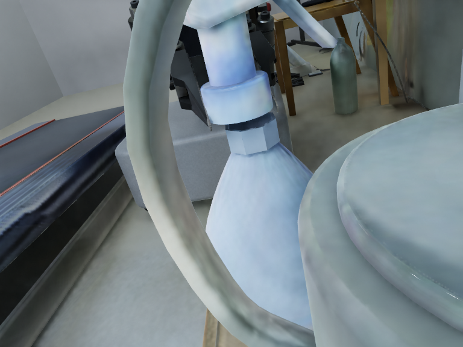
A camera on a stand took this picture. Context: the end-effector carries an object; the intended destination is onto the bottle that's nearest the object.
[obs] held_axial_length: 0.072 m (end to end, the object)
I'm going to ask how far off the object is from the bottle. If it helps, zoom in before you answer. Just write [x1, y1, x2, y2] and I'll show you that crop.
[140, 0, 360, 220]
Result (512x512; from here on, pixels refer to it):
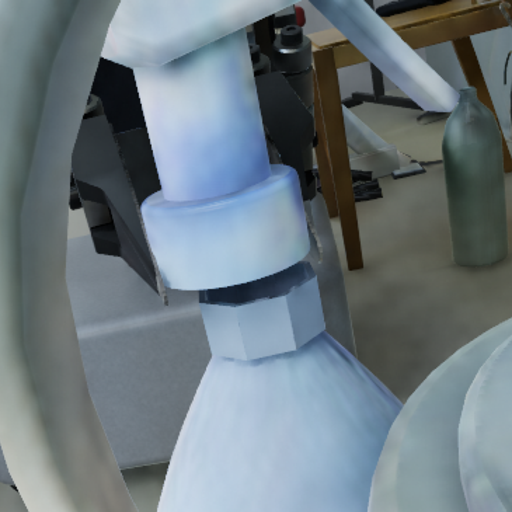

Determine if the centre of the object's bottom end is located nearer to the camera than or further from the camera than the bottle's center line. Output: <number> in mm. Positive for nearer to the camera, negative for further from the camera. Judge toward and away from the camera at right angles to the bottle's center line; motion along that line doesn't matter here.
3

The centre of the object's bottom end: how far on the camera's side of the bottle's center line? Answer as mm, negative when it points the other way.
3

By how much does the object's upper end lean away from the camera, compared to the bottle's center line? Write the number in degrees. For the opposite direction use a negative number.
0.8

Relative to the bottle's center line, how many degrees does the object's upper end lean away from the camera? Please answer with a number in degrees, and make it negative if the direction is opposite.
0.8

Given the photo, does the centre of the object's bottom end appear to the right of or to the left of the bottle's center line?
Left

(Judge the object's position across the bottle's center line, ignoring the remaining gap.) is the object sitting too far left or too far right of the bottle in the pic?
too far left
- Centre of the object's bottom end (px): (233, 261)
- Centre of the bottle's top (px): (255, 281)
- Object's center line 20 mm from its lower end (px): (213, 164)
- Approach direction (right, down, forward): [0.23, 0.87, 0.45]
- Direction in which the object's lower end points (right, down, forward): [0.21, 0.88, 0.43]
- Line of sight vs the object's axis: 74.1°
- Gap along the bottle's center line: 6 mm
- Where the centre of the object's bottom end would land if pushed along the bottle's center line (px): (240, 289)
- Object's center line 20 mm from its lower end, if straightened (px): (211, 165)
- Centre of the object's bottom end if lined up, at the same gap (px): (249, 253)
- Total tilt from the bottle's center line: 1.2°
